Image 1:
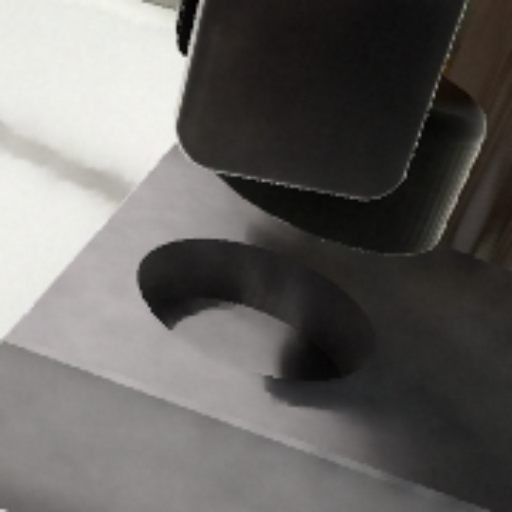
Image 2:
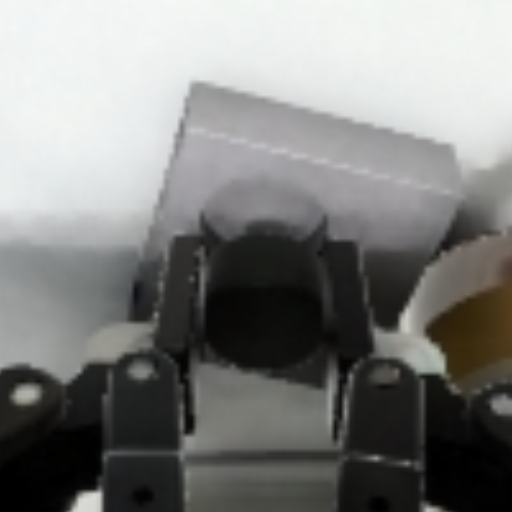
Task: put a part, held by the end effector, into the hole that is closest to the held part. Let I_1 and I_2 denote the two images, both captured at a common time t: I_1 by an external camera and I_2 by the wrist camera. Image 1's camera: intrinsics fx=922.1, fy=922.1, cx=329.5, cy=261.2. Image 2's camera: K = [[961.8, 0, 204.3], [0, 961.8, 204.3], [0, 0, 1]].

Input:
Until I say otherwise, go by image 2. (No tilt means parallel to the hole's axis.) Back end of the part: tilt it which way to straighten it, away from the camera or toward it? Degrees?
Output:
Toward the camera, 2°
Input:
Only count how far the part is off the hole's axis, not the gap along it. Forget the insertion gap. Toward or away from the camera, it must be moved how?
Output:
Toward the camera
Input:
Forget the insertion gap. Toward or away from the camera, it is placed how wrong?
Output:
Too far away from the camera
